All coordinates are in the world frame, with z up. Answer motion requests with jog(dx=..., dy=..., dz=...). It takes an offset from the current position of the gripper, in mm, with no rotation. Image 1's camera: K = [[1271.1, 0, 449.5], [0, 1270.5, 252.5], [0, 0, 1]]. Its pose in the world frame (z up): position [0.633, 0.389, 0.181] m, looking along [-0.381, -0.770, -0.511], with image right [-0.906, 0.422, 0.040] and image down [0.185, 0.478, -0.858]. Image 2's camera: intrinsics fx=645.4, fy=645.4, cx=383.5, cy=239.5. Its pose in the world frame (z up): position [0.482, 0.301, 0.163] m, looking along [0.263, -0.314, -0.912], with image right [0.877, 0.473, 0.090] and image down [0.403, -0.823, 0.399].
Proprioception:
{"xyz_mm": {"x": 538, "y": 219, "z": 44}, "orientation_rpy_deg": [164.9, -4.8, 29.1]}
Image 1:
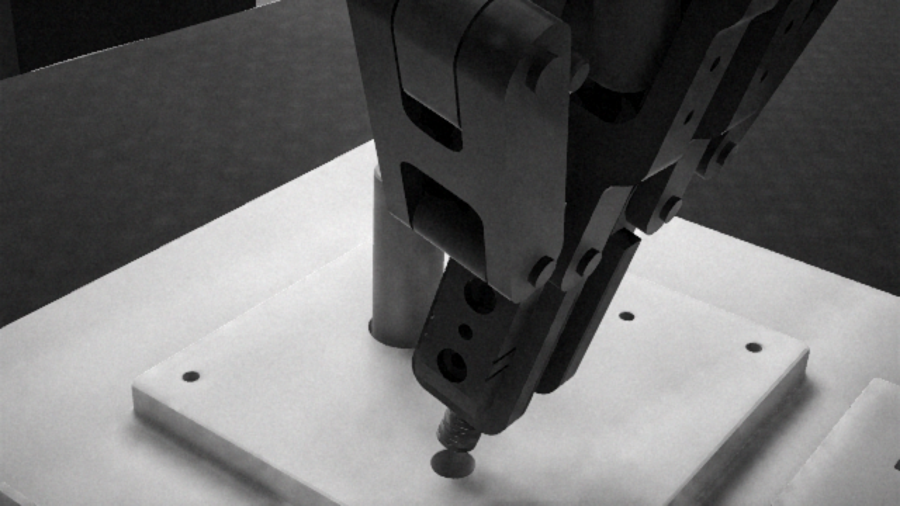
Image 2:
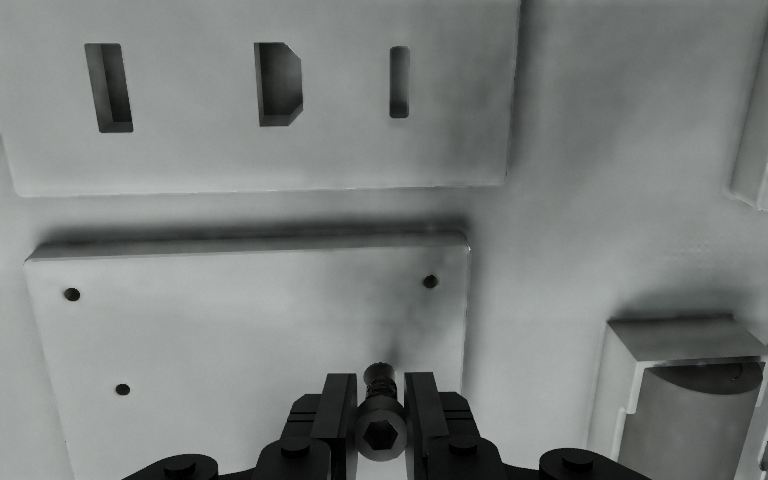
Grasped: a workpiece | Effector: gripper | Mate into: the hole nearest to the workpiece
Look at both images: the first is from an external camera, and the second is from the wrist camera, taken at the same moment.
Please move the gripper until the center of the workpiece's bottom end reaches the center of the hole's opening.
jog(dx=0, dy=0, dz=-7)
